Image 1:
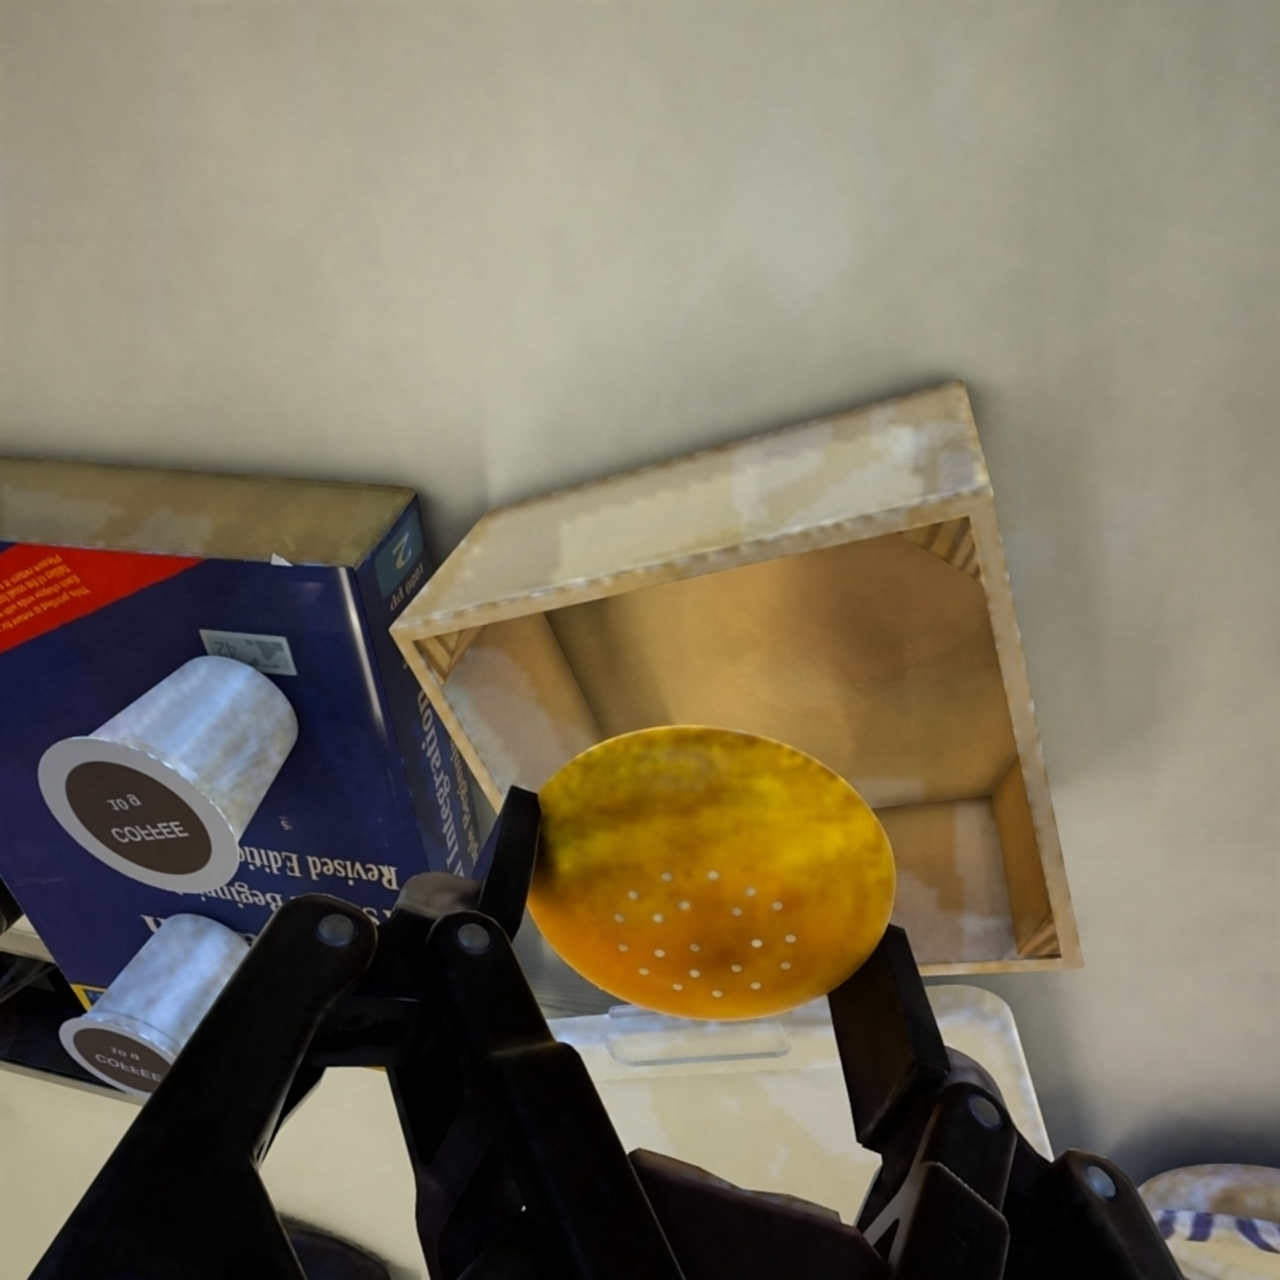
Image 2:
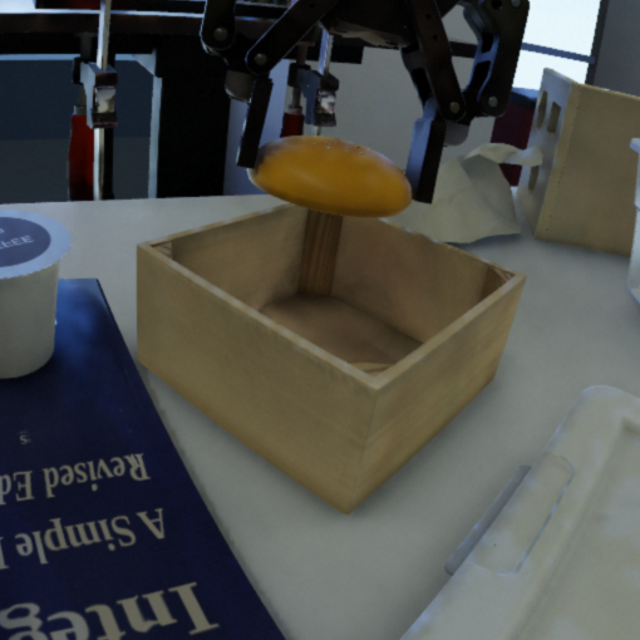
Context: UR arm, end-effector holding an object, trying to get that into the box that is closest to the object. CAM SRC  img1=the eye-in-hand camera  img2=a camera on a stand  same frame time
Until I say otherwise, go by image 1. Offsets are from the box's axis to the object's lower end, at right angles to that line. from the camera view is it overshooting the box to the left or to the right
to the left

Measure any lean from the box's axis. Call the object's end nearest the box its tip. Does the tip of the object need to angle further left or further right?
Further right

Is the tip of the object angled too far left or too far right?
Too far left

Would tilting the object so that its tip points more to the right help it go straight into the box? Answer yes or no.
yes

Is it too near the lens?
Yes

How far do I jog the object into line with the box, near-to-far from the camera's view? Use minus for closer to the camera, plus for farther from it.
+11.7 mm

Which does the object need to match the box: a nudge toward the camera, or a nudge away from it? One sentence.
It needs a nudge away from the camera.
